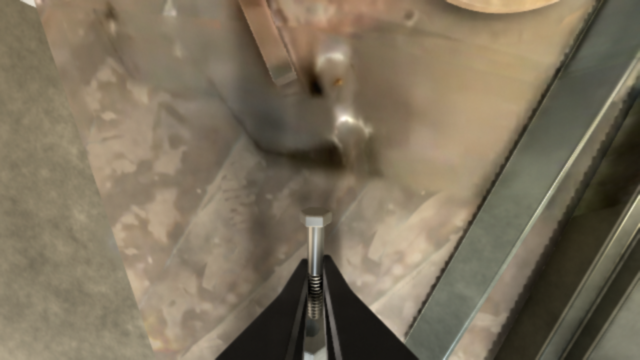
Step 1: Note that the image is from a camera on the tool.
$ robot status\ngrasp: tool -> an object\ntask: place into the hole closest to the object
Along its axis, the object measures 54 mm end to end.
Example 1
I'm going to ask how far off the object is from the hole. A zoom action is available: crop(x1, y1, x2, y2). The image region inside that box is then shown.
crop(260, 230, 380, 350)
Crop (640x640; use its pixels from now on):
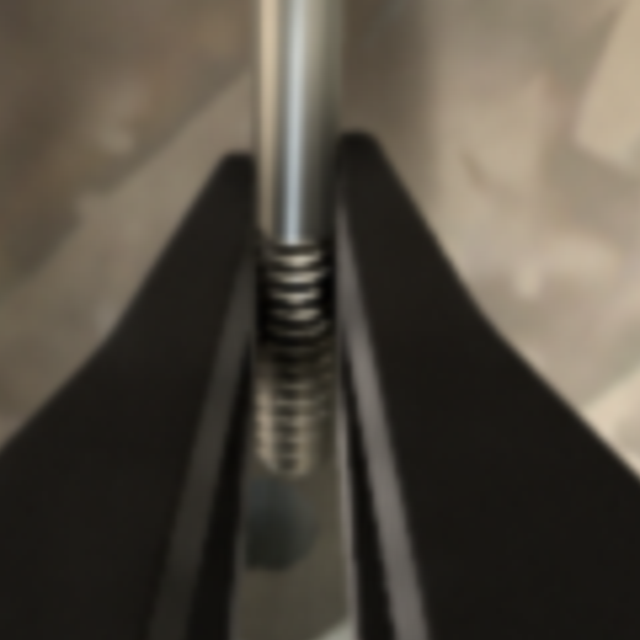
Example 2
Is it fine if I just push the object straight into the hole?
Not yet. Tilt the object's back end 5.2 deg right, pivoting on its leading end. Shift the object 2.4 mm left. Then guide it straight in.
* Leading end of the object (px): (296, 447)
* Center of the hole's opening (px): (263, 522)
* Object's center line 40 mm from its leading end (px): (296, 52)
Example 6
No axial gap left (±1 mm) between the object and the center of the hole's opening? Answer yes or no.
No
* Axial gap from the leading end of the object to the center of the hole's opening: 8.3 mm
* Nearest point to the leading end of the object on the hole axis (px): (270, 446)
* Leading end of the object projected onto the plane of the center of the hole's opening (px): (288, 522)
